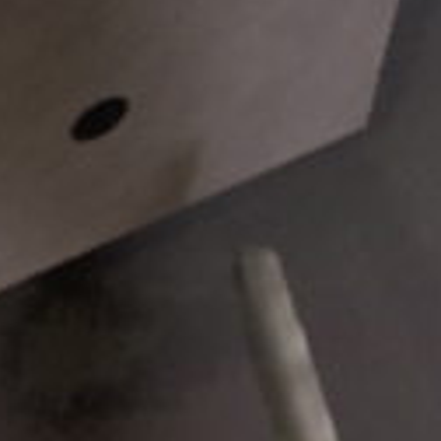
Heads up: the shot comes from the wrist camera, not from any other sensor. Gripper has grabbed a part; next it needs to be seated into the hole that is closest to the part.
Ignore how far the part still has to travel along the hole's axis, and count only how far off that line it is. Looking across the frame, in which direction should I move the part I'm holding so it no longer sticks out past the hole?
To the left.
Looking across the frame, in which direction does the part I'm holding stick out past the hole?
To the right.
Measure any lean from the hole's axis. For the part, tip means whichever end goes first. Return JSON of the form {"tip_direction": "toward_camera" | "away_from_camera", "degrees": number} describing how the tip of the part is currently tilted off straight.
{"tip_direction": "away_from_camera", "degrees": 24}
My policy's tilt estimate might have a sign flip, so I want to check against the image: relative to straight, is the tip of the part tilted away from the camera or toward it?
The tip is tilted away from the camera.
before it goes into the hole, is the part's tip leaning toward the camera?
no
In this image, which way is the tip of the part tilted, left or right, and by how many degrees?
Right, 12 degrees
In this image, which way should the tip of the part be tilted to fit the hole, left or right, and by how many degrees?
Left, 12 degrees
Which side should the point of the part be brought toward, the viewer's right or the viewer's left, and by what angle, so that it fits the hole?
The viewer's left, 12°
